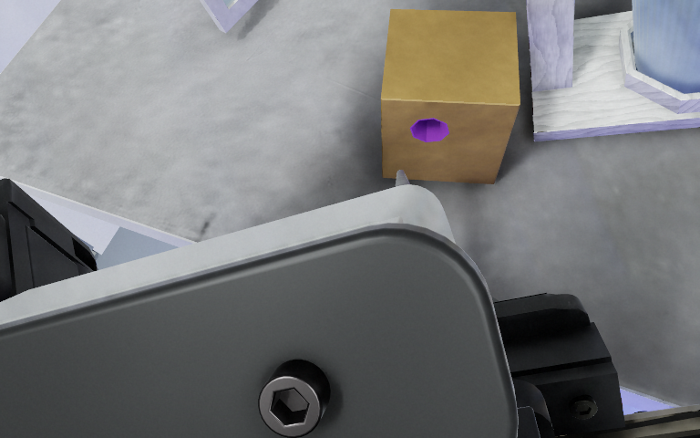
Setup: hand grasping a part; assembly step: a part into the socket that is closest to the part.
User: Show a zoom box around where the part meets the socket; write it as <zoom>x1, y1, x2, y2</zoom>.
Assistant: <zoom>320, 40, 490, 210</zoom>
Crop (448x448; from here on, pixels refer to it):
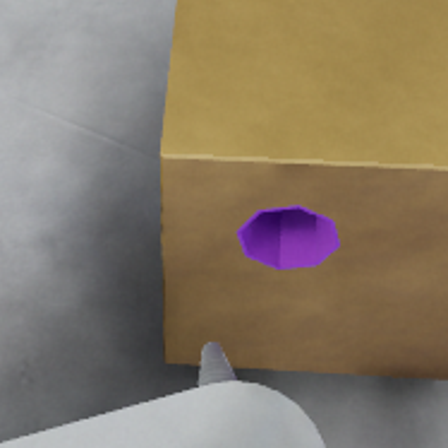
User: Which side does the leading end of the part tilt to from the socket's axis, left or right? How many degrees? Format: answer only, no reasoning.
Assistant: Left, 12 degrees
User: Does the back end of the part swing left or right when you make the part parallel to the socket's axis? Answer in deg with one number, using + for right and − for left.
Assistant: -12
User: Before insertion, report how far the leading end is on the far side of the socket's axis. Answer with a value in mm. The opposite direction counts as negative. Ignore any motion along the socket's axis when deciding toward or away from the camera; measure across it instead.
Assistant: -7.0
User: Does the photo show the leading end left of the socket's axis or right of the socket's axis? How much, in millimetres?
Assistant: Left, 11.6 mm
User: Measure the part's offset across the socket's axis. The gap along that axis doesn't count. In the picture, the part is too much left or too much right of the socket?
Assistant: Too much left
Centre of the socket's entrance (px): [288, 238]
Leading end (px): [211, 345]
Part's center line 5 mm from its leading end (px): [215, 371]
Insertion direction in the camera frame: [0.11, -0.88, 0.47]
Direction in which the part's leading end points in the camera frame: [-0.09, -0.85, 0.52]
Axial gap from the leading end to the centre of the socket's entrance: 27.4 mm
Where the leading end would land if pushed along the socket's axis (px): [221, 209]
